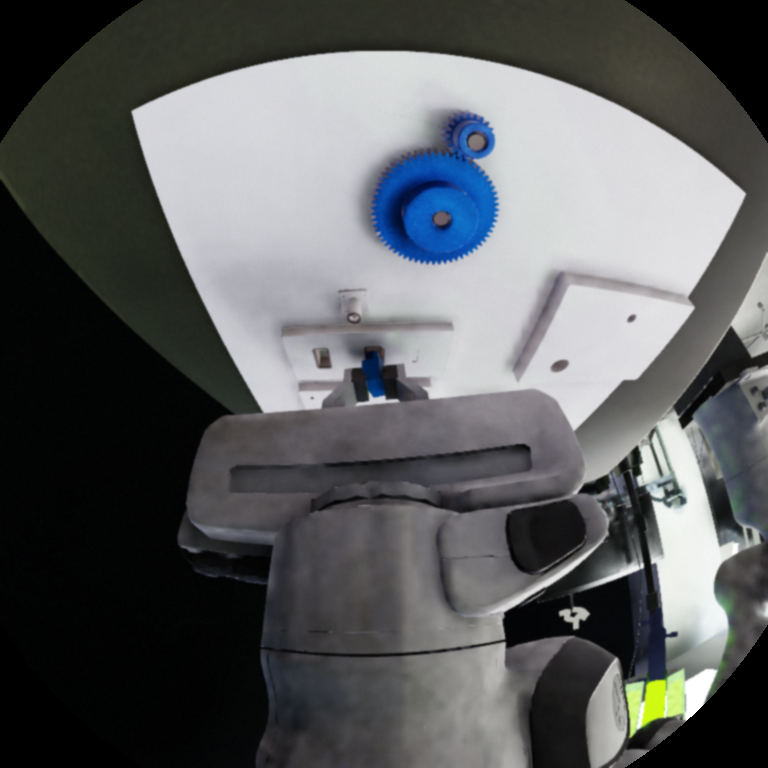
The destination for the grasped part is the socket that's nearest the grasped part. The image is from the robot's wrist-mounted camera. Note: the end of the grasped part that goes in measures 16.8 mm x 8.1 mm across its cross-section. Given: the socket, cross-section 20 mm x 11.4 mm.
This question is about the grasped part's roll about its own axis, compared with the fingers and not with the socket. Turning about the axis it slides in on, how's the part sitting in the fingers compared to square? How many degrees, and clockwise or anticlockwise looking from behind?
15 degrees anticlockwise
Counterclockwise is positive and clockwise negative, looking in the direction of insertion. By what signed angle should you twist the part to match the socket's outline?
-19°
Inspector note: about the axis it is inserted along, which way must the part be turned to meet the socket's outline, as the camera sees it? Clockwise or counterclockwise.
clockwise
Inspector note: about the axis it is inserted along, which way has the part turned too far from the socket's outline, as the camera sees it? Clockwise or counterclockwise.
counterclockwise
